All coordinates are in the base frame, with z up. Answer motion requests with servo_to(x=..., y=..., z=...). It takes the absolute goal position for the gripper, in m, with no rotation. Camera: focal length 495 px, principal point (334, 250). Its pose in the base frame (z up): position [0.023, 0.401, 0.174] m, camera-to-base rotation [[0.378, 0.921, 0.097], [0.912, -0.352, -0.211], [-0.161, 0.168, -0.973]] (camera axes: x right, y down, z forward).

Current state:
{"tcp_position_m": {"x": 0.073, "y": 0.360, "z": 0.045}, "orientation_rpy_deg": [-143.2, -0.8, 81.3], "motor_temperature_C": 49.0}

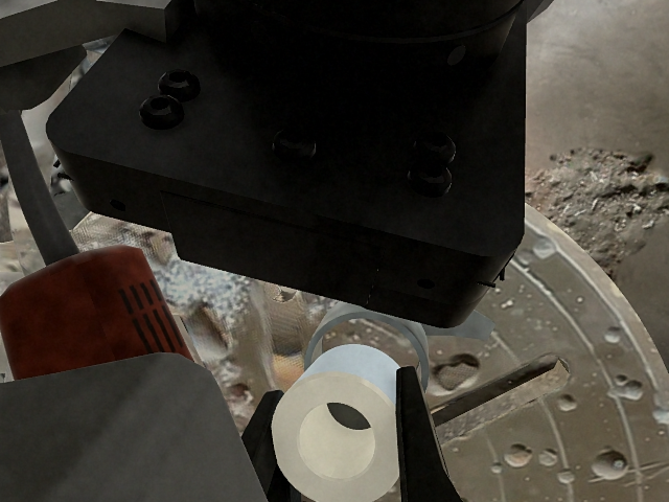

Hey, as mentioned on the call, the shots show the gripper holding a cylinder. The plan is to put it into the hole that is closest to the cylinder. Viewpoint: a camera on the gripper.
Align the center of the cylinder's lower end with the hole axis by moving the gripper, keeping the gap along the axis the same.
servo_to(x=0.067, y=0.365, z=0.045)
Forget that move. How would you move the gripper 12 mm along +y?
servo_to(x=0.073, y=0.372, z=0.045)
